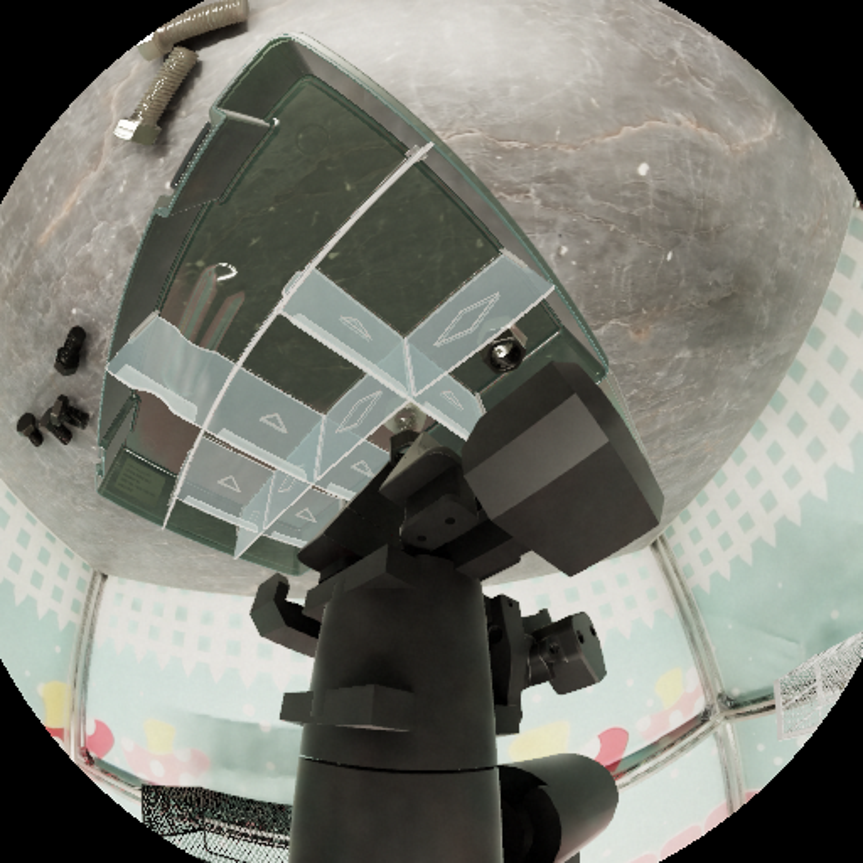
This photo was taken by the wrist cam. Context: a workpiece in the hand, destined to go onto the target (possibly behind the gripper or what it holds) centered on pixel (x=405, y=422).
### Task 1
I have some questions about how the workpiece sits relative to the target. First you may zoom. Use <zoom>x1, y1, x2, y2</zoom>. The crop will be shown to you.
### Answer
<zoom>310, 340, 480, 510</zoom>
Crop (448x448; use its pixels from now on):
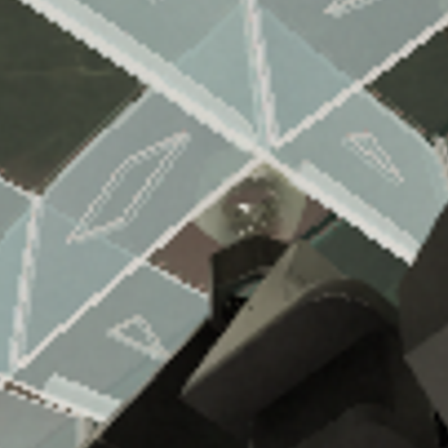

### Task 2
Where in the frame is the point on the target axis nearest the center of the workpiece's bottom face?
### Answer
[257, 265]

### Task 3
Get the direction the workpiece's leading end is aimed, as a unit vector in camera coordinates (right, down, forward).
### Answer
[-0.14, -0.66, 0.74]

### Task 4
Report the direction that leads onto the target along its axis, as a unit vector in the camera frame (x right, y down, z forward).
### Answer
[-0.13, -0.70, 0.70]

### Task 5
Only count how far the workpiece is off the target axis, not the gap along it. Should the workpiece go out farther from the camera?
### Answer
No

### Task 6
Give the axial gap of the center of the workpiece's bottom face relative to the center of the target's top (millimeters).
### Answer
16

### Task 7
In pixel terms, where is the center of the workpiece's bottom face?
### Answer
[255, 271]

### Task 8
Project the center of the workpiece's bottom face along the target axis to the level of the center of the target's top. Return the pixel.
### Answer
[250, 222]

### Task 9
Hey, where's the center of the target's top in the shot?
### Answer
[251, 215]
